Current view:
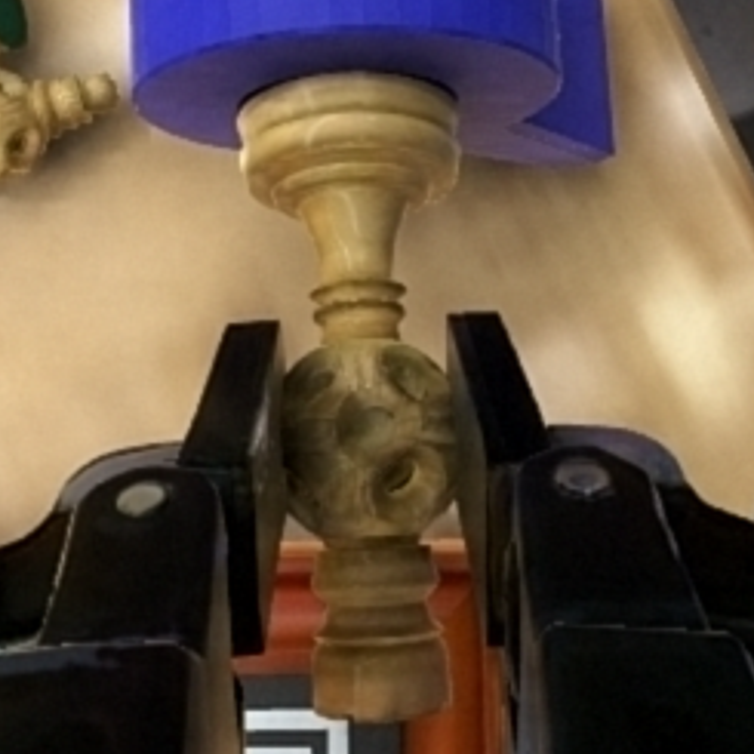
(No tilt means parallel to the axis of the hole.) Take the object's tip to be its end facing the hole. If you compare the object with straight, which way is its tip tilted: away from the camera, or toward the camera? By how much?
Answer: Away from the camera, 9 degrees
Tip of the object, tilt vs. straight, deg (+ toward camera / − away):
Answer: -9°
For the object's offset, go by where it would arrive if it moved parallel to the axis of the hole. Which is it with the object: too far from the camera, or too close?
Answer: Too close to the camera, 4.2 mm.
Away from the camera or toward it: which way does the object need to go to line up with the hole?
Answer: away
